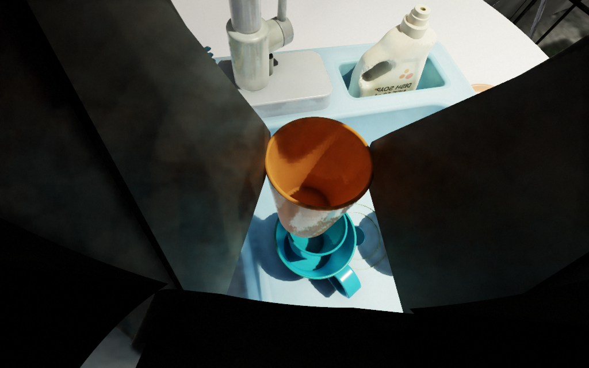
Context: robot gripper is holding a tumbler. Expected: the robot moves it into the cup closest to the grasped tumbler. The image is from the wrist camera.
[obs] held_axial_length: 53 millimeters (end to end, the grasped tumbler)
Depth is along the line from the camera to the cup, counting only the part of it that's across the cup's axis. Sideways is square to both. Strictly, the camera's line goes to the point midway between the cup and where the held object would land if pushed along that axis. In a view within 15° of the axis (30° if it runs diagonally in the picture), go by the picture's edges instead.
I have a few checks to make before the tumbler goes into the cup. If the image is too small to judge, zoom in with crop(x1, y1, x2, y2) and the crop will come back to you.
crop(240, 120, 400, 280)
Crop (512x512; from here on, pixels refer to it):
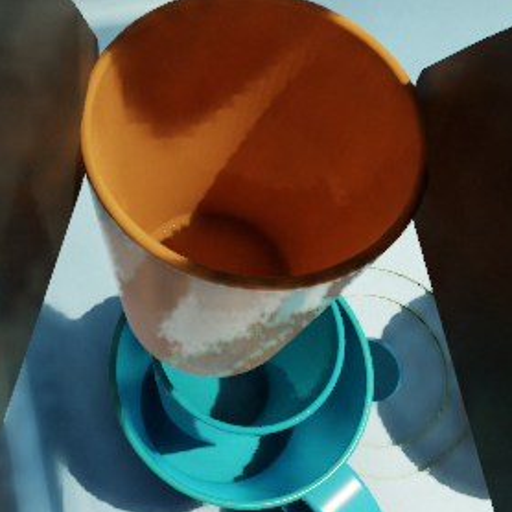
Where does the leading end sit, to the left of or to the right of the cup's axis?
left
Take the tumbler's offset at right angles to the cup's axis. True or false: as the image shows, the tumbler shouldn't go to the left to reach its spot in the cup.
True
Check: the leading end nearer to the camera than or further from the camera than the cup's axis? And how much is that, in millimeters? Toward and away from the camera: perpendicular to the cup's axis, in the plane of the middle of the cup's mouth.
nearer, 6.4 mm
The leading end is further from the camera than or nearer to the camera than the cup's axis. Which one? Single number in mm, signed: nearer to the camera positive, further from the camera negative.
6.4
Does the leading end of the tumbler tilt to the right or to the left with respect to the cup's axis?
right
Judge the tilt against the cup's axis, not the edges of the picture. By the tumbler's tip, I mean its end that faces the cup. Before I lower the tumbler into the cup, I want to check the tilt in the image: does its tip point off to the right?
Yes
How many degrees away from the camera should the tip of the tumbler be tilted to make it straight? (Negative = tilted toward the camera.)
3.0°
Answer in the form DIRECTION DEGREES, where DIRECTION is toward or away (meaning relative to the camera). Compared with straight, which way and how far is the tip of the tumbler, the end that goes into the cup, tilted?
toward 3.0
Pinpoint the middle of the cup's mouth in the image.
x=247, y=332
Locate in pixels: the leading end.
x=209, y=292
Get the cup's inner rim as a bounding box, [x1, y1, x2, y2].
[156, 246, 338, 426]
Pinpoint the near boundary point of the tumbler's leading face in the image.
x=168, y=368
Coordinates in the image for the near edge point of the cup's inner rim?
x=206, y=415
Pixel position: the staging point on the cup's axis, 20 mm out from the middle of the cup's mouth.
x=265, y=303
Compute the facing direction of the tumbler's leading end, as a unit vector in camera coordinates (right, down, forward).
[-0.07, 0.47, 0.88]
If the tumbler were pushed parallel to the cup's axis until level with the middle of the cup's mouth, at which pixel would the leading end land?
x=192, y=336
